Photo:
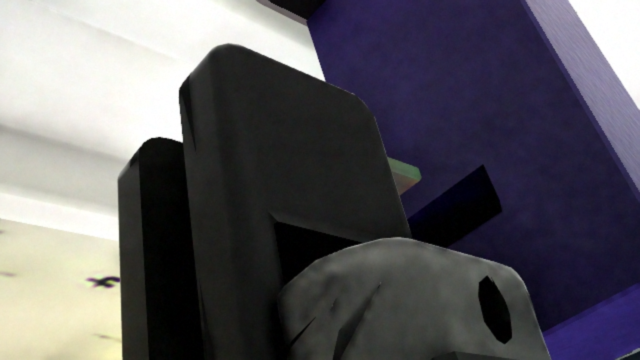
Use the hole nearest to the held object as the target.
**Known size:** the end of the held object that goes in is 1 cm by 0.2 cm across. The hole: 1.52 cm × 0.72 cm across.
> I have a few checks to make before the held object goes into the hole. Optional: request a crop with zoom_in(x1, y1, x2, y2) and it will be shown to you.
zoom_in(270, 60, 570, 360)
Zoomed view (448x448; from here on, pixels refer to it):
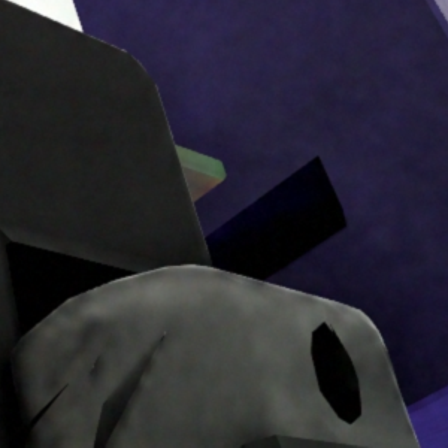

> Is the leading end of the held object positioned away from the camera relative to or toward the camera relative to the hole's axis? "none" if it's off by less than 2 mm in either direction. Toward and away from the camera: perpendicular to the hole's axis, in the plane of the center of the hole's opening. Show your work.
Leading end at [185, 199], hole at [267, 234]
Gap along the axis ≈ 5.0 mm
Pushed straight in, it lands at [220, 211]
Its miss has a component of 51.9 px away from the camera
Scale that way ≈ 8.45 px/mm
Offset = 51.9 / 8.45 = 6.1 mm
So: away

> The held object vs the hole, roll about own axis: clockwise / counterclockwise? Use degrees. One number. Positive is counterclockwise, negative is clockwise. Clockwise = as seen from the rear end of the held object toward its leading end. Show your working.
Across its leading end, its midline runs from [182, 190] to [188, 209]
Matched to the hole, that would run from [181, 190] to [188, 208]
So it's rolled about 1° clockwise
So: -1

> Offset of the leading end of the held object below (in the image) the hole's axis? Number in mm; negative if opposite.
-0.8

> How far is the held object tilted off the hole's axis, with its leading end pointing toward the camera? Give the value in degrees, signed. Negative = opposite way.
1

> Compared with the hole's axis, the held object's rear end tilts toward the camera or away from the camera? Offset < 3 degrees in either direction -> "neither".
neither

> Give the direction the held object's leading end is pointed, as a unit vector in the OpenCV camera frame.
[0.74, 0.22, 0.63]
